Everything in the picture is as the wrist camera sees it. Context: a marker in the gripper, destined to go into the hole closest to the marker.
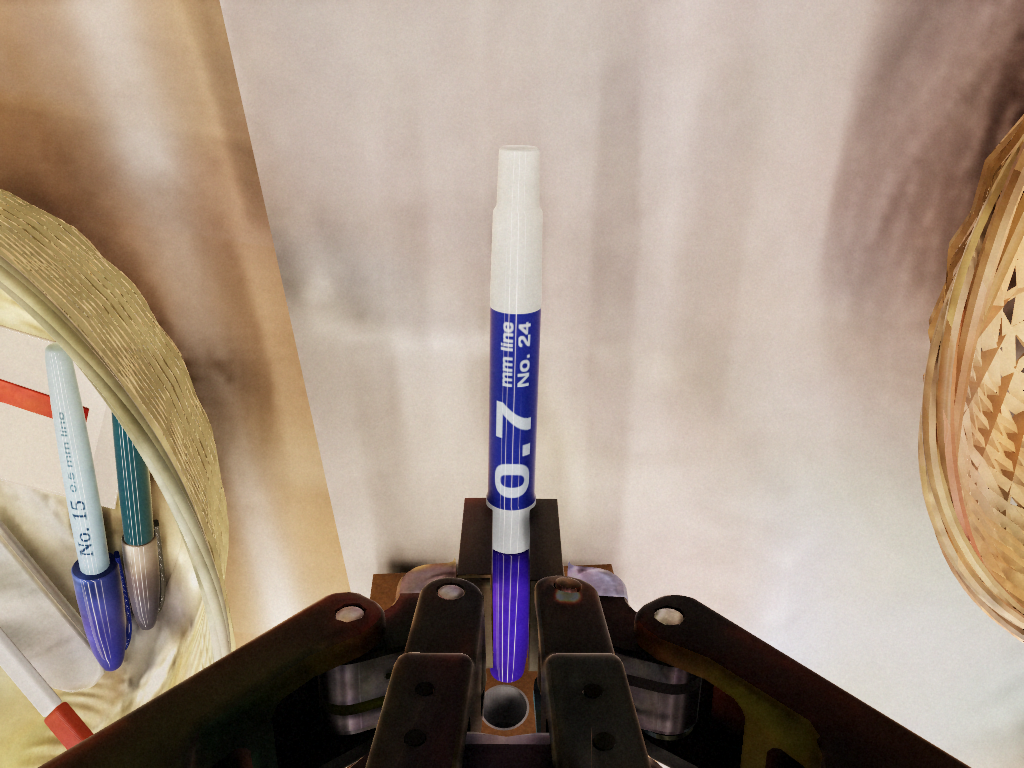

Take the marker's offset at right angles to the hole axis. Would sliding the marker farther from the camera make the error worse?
Yes

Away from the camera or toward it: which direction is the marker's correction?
Toward the camera.

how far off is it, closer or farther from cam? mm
farther, 1 mm

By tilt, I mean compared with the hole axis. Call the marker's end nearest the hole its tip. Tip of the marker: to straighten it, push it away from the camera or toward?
Away

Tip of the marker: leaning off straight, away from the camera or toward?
Toward

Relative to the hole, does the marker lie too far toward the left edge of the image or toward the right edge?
It lies too far toward the right edge.
